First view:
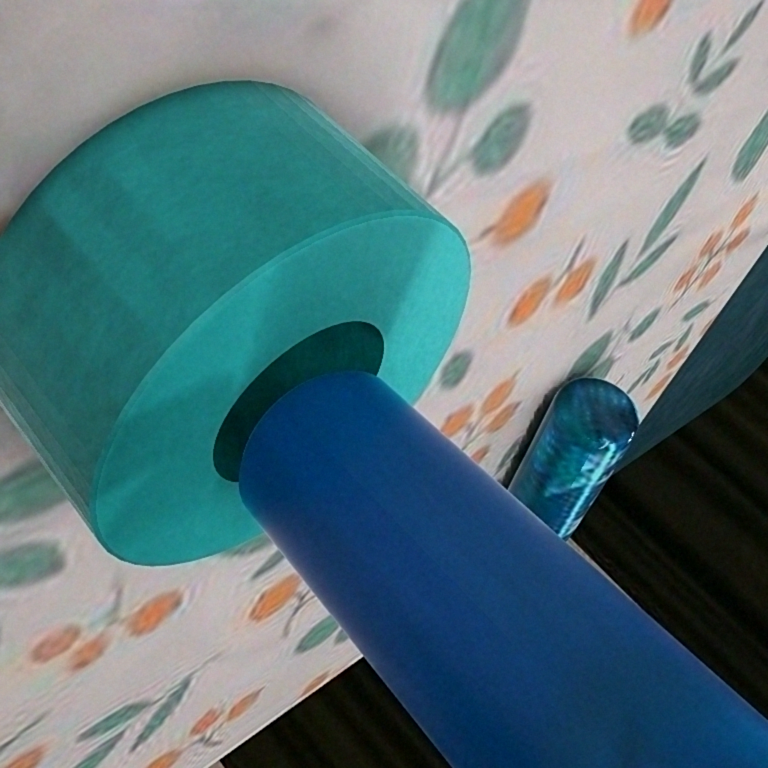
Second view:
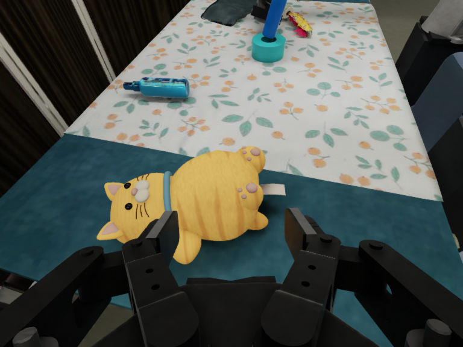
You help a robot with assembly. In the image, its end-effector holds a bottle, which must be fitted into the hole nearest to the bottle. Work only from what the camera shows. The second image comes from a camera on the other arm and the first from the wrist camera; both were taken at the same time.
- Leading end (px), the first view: (314, 442)
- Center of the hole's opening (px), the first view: (302, 404)
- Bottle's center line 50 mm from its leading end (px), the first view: (485, 623)
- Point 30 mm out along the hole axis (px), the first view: (404, 516)
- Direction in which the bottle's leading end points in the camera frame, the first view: [-0.58, -0.52, 0.63]
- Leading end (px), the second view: (268, 35)
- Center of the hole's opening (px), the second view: (268, 39)
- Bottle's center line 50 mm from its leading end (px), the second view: (275, 14)
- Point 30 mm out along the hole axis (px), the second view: (269, 26)
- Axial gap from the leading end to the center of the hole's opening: 7.1 mm
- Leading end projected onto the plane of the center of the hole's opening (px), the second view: (267, 38)
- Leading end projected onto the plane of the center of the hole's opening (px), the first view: (291, 417)

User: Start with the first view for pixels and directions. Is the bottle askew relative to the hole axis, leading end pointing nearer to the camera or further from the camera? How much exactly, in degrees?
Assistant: Further, 16 degrees

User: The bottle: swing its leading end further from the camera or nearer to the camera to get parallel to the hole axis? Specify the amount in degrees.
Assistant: Nearer, 16 degrees

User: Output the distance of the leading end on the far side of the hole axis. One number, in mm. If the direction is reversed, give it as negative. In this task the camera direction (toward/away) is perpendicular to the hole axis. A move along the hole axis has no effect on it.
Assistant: 1.0

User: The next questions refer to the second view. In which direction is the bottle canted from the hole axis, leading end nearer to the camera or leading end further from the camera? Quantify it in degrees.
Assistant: Nearer, 7 degrees

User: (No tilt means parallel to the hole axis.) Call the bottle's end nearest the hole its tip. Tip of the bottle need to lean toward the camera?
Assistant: No
